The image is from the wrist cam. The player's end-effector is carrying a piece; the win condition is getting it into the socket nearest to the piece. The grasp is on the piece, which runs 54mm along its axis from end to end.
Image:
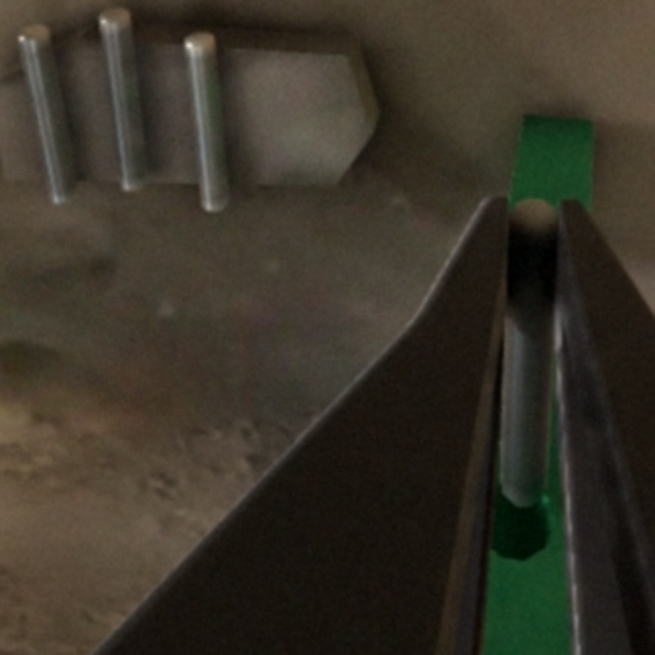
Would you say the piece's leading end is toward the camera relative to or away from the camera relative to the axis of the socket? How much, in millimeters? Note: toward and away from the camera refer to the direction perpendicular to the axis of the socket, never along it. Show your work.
Leading end at [523, 487], socket at [516, 518]
Gap along the axis ≈ 2.3 mm
Pushed straight in, it lands at [523, 497]
Its miss has a component of 21.2 px away from the camera
Scale that way ≈ 6.81 px/mm
Offset = 21.2 / 6.81 = 3.1 mm
So: Away, 3.1 mm
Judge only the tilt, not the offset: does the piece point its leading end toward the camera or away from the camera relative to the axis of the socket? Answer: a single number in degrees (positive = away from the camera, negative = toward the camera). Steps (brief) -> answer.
If it were straight, the piece would be seen about 34° from end-on
It's seen about 33° from end-on
Its rear end leans 34 - 33 = 1° toward the camera, so its leading end points away from the camera
So: +1
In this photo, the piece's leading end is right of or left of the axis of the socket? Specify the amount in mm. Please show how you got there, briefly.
Leading end at [523, 487], socket at [516, 518]
Gap along the axis ≈ 2.3 mm
Pushed straight in, it lands at [523, 497]
Its miss has a component of 5.7 px right
Scale that way ≈ 6.38 px/mm
Offset = 5.7 / 6.38 = 0.9 mm
So: Right, 0.9 mm
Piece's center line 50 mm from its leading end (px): [532, 236]
